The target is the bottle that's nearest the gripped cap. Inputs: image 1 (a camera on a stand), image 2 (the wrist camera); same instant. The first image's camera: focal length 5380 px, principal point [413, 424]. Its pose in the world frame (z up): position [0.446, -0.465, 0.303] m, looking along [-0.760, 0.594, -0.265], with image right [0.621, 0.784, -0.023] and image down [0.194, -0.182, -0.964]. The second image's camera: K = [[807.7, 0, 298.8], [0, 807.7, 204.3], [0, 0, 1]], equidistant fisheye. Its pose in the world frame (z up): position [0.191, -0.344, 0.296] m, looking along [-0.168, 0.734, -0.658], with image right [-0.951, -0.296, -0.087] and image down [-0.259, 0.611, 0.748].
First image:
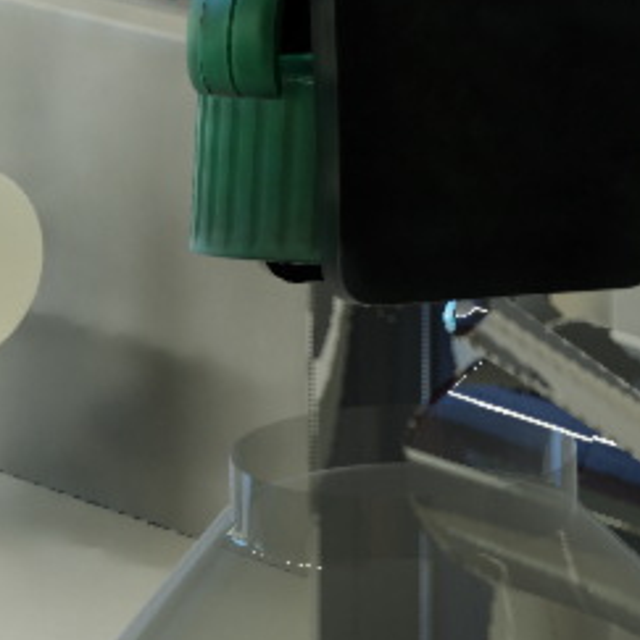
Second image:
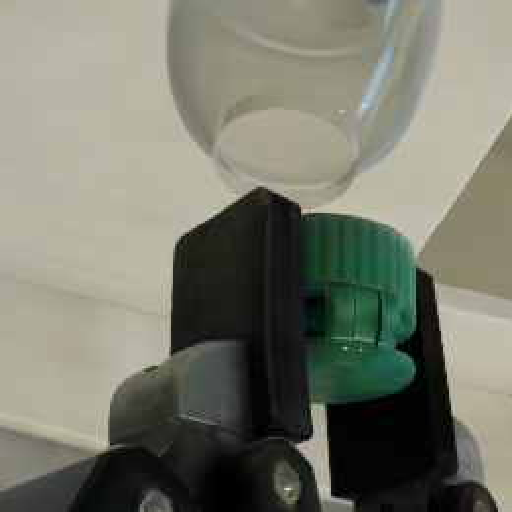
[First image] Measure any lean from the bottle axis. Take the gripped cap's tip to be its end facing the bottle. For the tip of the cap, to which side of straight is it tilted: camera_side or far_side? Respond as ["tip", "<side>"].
["tip", "camera_side"]
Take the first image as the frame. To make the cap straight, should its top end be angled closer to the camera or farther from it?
It should be angled closer to the camera.
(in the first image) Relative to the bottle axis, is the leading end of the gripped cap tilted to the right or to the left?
Left
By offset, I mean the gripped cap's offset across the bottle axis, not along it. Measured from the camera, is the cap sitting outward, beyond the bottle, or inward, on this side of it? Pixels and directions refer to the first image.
Outward
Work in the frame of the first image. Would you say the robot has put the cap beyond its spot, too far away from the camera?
Yes
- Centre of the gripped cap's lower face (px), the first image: [406, 260]
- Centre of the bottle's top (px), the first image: [404, 510]
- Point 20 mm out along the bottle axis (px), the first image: [397, 220]
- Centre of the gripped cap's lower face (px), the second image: [322, 257]
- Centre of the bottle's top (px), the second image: [286, 144]
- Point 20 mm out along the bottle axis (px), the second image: [273, 239]
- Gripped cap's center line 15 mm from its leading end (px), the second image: [320, 344]
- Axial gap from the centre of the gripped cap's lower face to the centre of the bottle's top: 14.1 mm
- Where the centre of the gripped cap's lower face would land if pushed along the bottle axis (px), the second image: [327, 192]
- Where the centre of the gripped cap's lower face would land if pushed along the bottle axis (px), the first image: [410, 458]
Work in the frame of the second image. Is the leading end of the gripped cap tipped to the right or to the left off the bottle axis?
Left
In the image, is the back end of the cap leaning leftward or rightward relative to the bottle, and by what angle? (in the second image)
Rightward, 4°
